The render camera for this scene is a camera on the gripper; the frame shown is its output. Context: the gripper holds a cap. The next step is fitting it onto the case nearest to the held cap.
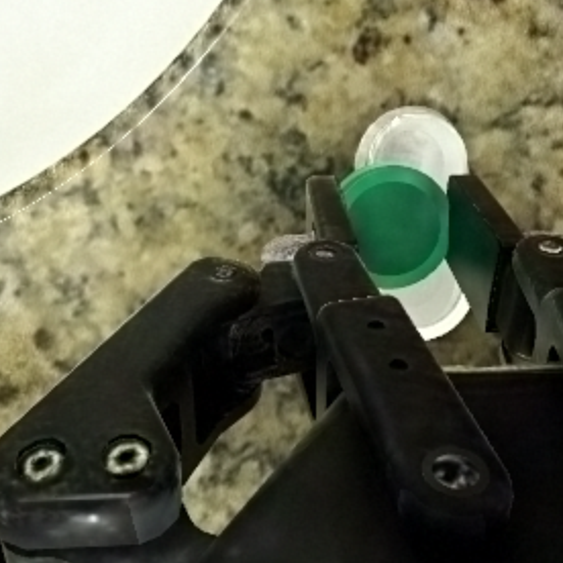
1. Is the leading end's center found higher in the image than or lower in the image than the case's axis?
Lower

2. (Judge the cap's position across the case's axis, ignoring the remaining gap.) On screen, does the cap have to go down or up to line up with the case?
Up

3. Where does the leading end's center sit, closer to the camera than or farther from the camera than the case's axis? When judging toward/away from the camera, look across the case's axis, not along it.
Closer

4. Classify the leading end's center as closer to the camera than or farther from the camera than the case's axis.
Closer

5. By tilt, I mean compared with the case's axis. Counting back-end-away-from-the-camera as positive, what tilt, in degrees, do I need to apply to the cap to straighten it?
4.9 degrees

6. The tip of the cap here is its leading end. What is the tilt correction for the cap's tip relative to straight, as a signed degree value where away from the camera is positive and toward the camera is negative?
-4.9°

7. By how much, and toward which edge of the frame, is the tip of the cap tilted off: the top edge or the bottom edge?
5.4° toward the top edge
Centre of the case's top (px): (420, 164)
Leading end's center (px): (385, 221)
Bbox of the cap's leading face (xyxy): [324, 161, 444, 279]
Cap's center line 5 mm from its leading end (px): (388, 225)
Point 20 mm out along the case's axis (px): (449, 169)
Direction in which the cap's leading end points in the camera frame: [-0.04, -0.21, 0.98]
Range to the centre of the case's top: 19.3 cm
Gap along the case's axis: 9.3 mm
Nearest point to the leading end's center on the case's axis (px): (433, 166)
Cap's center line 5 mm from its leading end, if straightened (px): (391, 224)
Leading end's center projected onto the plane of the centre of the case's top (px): (374, 217)
